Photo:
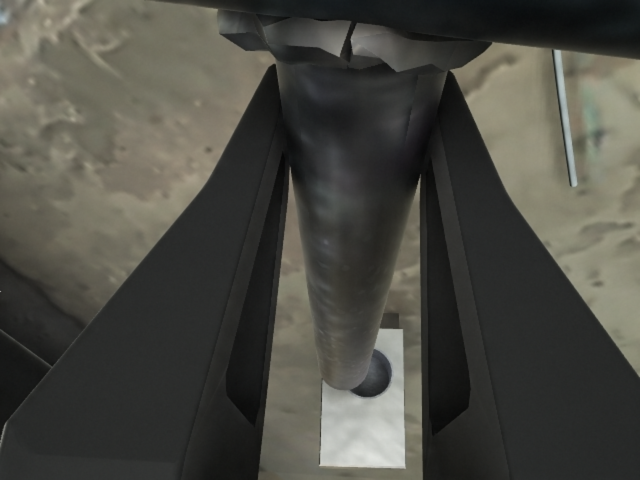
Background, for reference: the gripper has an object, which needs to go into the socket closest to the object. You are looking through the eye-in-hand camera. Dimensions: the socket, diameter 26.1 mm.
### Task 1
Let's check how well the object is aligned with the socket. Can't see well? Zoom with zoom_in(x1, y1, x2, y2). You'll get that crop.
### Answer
zoom_in(280, 270, 430, 420)
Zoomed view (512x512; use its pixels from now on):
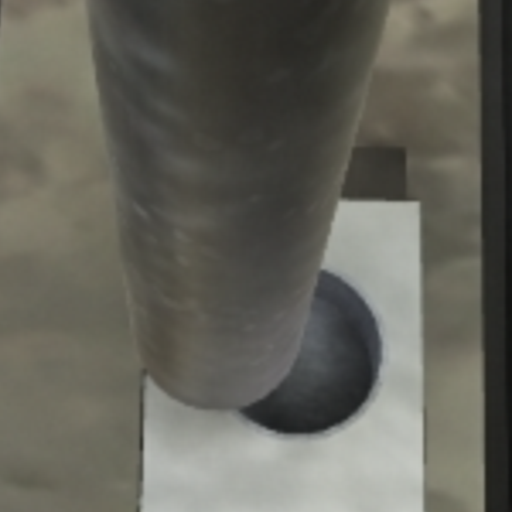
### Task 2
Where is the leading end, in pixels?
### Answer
(216, 325)
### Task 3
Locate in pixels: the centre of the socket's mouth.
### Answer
(296, 348)
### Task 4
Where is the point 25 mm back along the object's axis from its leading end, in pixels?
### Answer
(219, 293)
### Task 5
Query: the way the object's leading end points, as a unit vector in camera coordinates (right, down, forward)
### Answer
[0.02, 0.36, 0.93]
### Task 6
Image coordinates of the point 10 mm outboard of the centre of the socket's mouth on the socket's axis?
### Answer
(299, 336)
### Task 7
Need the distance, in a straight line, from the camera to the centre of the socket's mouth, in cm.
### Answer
35.5 cm
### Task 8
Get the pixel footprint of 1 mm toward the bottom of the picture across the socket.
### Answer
6.5
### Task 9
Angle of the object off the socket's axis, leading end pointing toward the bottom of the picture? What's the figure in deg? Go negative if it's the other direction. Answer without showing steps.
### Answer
-1
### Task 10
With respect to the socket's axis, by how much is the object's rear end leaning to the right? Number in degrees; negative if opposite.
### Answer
0
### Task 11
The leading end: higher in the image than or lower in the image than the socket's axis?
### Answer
Higher
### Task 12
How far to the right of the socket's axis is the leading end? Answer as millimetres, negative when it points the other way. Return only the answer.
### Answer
-12.4
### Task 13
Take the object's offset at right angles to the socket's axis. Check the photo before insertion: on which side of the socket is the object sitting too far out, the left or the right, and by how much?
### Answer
The left, 12.4 mm
